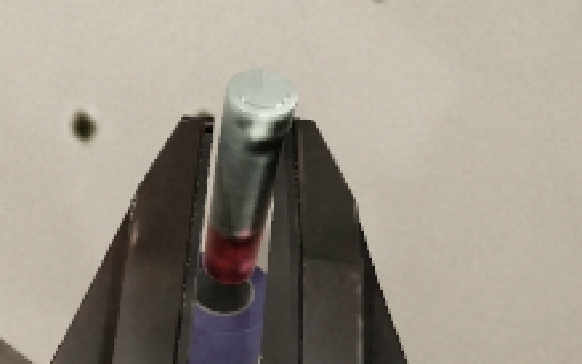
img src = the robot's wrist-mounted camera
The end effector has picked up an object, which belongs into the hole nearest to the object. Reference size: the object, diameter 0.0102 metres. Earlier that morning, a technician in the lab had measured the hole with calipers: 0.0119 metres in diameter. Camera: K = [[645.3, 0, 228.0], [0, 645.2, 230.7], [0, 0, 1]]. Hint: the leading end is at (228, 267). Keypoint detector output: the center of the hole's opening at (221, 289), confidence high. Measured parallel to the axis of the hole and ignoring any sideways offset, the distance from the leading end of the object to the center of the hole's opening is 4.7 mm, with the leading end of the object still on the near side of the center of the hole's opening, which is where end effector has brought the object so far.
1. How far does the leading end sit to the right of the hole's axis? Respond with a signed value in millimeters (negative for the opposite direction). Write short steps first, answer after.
Leading end at (228, 267), hole at (221, 289)
Gap along the axis ≈ 4.7 mm
Pushed straight in, it lands at (224, 283)
Its miss has a component of 2.2 px to the right
Scale that way ≈ 5.05 px/mm
Offset = 2.2 / 5.05 = 0.4 mm
Answer: 0.4
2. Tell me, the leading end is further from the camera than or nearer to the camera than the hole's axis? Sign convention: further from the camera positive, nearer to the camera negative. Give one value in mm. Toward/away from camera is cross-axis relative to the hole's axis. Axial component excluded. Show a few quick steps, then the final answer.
Leading end at (228, 267), hole at (221, 289)
Gap along the axis ≈ 4.7 mm
Pushed straight in, it lands at (224, 283)
Its miss has a component of 6.3 px further from the camera
Scale that way ≈ 3.68 px/mm
Offset = 6.3 / 3.68 = 1.7 mm
Answer: 1.7
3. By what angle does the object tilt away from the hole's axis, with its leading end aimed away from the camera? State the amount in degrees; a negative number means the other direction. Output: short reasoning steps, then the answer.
Leading end at (228, 267)
30 mm back along its center line: (248, 160)
If it were straight, that would be at (254, 139)
The difference has a component of 19.4 px nearer to the camera
At about 3.53 px/mm, that's 19.4 / 3.53 = 5.5 mm
Its back end leans asin(5.5 / 30) = 11° that way, so its leading end points further from the camera
Answer: 11
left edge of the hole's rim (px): (191, 283)
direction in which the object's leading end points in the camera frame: [-0.11, 0.60, 0.79]
